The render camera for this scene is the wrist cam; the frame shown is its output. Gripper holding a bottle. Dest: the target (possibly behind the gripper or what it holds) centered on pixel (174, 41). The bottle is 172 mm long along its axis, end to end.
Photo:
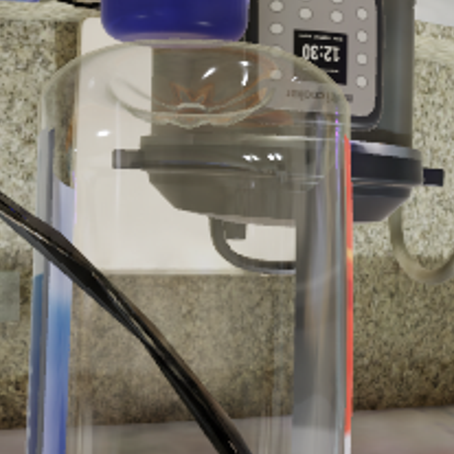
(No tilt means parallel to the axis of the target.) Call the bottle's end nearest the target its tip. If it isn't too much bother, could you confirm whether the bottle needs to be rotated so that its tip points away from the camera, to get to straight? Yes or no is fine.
No
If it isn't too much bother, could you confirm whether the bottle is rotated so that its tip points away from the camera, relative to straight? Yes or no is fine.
Yes
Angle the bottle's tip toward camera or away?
toward
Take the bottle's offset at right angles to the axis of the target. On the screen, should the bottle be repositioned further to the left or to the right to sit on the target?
It should be repositioned further to the left.
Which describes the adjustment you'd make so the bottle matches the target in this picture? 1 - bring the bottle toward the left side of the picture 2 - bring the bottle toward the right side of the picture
1
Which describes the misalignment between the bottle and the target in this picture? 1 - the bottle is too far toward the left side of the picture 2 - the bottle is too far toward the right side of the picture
2
